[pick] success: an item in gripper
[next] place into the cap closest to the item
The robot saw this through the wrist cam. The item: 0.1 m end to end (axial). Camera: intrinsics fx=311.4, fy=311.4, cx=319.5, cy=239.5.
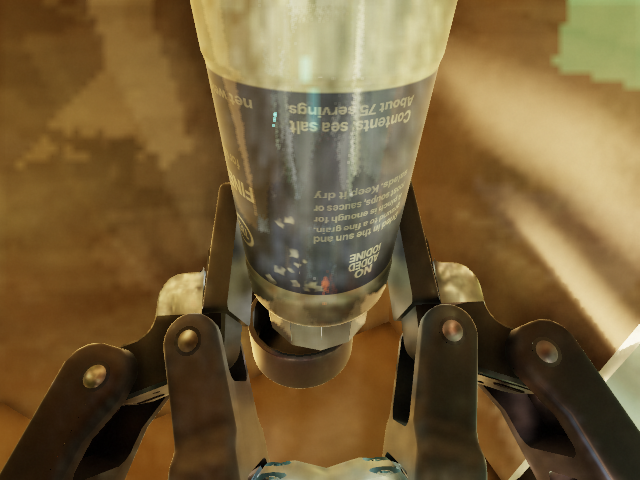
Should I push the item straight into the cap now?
Not yet. Swing the item's back end 8° away from the camera, pivoting on its leading end. Shift the item 6.3 mm left and 4.0 mm away from the camera. Then push it straight in.
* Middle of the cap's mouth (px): (301, 312)
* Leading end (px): (317, 302)
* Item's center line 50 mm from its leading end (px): (318, 193)
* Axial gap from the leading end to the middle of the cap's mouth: 9.6 mm
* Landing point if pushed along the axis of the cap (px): (317, 319)
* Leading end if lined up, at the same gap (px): (301, 295)
